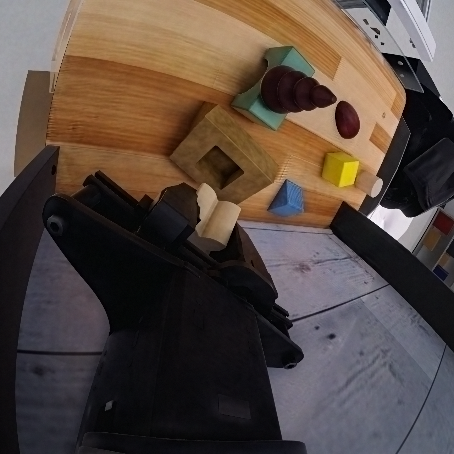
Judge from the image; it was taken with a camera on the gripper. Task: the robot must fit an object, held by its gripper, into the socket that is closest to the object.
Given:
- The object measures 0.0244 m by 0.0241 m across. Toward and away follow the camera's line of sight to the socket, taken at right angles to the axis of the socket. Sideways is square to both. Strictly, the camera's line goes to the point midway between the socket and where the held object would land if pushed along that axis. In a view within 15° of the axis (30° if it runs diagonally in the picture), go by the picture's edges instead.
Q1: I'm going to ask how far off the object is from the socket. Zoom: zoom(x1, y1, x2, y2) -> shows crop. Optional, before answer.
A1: zoom(130, 120, 300, 290)
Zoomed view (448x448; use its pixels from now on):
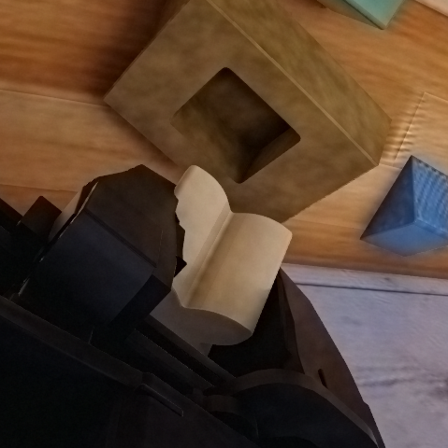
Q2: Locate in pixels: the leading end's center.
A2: (216, 228)
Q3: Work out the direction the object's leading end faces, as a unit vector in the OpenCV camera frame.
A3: [0.31, -0.72, 0.62]
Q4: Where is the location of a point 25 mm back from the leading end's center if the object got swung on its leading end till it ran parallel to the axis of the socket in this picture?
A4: (167, 319)
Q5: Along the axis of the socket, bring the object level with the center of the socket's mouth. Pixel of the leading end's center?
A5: (263, 144)
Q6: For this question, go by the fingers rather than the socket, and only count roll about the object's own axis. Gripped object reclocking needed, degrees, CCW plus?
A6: -8.5°
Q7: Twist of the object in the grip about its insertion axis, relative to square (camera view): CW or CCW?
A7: CCW
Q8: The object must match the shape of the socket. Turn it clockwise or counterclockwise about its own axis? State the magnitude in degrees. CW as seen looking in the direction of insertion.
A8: Clockwise, 9.0°
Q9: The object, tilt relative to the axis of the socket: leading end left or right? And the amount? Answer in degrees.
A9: Left, 0.7°
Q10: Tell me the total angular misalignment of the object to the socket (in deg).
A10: 0.9°
